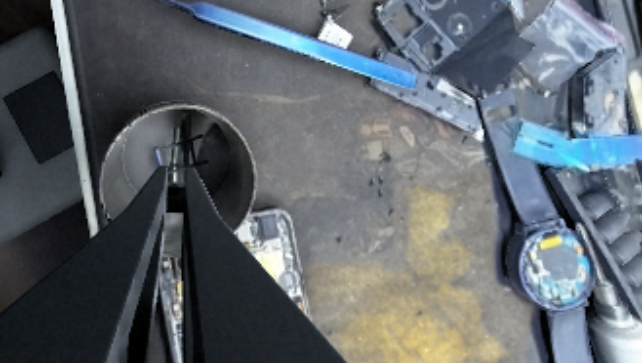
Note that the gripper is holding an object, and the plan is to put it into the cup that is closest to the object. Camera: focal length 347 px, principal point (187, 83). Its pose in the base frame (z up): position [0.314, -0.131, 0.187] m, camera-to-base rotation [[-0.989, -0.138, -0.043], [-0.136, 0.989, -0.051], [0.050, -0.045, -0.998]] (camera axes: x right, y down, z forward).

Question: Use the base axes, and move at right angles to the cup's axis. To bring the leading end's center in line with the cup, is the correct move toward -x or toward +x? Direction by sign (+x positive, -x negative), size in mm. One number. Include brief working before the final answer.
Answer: Move to the right ≈ 1.2 mm, along [-0.99, -0.14, 0.00]
Move toward the bottom of the picture ≈ -3.3 mm, along [-0.14, 0.99, 0.00]
x: 1.2 × -0.99 + -3.3 × -0.14 = -0.7 mm
So: -0.7
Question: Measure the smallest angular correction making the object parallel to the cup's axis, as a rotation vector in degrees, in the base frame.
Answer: [2, 0, 0]
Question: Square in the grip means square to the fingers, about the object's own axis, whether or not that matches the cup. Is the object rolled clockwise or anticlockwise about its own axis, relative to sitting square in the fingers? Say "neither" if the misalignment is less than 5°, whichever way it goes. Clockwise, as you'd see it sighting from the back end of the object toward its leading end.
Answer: neither
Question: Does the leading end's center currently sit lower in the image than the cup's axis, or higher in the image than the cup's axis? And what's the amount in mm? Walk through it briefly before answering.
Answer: Leading end at (175, 194), cup at (178, 181)
Gap along the axis ≈ 5.8 mm
Pushed straight in, it lands at (175, 190)
Its miss has a component of 9.1 px toward the bottom of the picture
Scale that way ≈ 2.77 px/mm
Offset = 9.1 / 2.77 = 3.3 mm
So: 3.3 mm lower
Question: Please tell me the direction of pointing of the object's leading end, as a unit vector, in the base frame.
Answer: [0.00, -0.03, -1.00]
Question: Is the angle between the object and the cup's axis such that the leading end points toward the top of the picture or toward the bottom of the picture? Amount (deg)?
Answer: Can't tell exactly from this view: probably between 14° up and 21° down. A closer look or another angle would help.
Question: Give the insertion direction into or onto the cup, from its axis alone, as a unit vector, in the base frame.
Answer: [0.00, 0.00, -1.00]
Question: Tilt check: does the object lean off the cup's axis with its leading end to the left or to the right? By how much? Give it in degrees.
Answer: Unclear from this view: somewhere between 9° left and 26° right. I'd look again from closer, or from another side.
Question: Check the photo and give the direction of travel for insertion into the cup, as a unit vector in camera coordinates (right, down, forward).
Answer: [-0.05, 0.04, 1.00]
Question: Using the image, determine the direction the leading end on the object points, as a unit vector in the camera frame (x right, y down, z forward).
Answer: [-0.05, 0.02, 1.00]
